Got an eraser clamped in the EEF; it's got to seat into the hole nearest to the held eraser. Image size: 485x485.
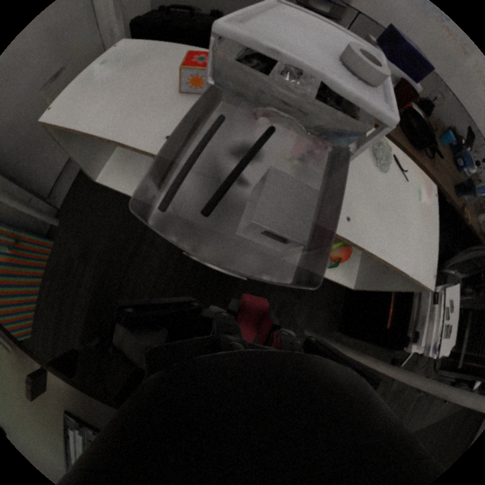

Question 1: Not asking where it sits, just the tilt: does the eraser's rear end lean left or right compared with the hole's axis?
left

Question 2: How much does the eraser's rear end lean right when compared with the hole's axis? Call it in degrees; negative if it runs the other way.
-3

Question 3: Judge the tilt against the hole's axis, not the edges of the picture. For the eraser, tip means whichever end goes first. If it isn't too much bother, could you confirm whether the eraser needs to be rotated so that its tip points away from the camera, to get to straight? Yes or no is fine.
Yes

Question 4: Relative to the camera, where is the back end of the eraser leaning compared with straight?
Away from the camera

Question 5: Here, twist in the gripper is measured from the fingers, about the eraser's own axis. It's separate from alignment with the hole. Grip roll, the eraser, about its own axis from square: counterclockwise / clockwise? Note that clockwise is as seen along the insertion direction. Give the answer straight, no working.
clockwise

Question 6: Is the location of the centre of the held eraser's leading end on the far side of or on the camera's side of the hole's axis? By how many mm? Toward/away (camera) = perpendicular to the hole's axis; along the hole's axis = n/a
Unclear from this view: probably between 1.0 mm to the camera's side and 11.0 mm to the far side. A closer look or another angle would help.

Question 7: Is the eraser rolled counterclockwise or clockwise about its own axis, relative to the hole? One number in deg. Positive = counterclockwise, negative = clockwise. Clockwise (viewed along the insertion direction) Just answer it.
2

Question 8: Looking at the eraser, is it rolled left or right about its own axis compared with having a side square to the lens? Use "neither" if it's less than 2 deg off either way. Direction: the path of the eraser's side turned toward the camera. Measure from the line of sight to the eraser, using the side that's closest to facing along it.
right

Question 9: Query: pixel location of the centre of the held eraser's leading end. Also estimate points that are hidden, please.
(256, 298)

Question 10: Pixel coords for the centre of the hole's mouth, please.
(276, 237)

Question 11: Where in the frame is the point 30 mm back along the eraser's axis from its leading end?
(244, 327)

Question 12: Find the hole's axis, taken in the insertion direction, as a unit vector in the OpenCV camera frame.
[0.33, -0.92, 0.21]

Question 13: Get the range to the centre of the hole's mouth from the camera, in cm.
16.8 cm

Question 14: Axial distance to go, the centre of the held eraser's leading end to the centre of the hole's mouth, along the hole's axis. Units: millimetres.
50.3 mm

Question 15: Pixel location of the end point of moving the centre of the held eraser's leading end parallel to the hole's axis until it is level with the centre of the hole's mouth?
(275, 240)
